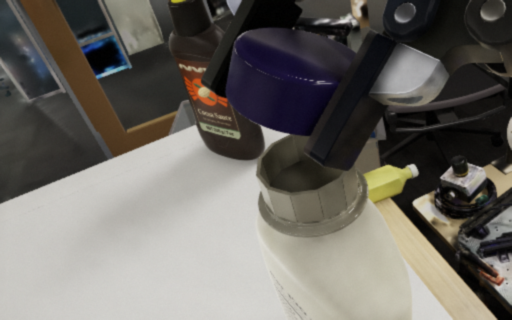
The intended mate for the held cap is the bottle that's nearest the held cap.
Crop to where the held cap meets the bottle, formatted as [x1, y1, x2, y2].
[190, 50, 410, 270]
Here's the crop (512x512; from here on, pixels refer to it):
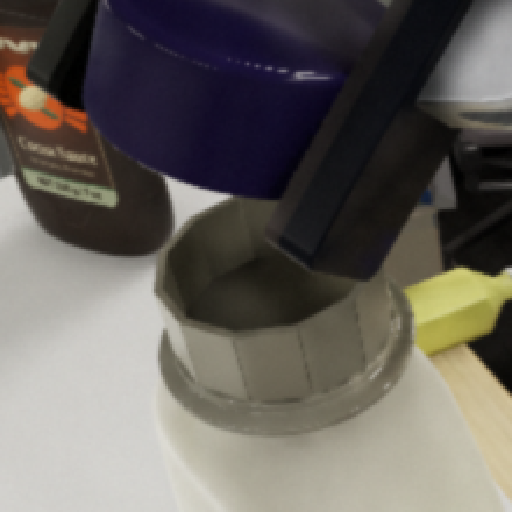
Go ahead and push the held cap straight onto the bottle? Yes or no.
No. Tilt the held cap's rear end 24° left, pivoting on its lower end. Then slide it straight on.
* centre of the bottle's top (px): [265, 256]
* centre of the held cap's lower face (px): [230, 120]
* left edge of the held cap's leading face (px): [81, 102]
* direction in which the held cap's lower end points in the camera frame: [-0.16, 0.80, 0.58]
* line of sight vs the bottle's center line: 51°
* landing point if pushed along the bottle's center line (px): [264, 254]
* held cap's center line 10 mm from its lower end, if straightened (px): [215, 56]
